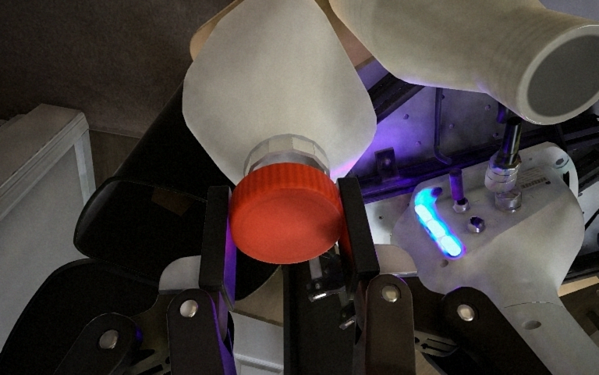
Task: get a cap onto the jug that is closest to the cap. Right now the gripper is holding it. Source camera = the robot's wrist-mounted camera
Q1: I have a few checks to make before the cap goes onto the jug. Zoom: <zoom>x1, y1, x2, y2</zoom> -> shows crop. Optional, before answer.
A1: <zoom>210, 110, 380, 280</zoom>
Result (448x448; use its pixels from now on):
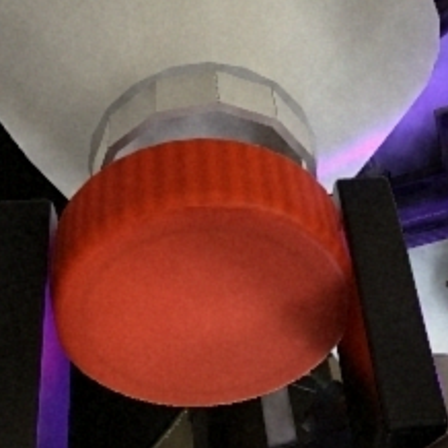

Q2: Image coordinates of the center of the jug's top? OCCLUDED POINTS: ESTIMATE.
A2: (208, 203)

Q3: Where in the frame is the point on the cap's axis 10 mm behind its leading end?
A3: (203, 301)

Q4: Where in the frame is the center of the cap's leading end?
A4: (199, 247)

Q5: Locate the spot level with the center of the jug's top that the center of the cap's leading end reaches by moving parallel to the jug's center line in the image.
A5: (197, 204)

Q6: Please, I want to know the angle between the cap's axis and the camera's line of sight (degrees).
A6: 44.0°

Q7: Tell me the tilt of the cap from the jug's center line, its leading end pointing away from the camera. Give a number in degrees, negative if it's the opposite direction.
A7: -5.3

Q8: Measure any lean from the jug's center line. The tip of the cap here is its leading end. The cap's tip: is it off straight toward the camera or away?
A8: Toward, by 5.3°.

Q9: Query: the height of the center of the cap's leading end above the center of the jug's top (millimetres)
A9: 10 mm
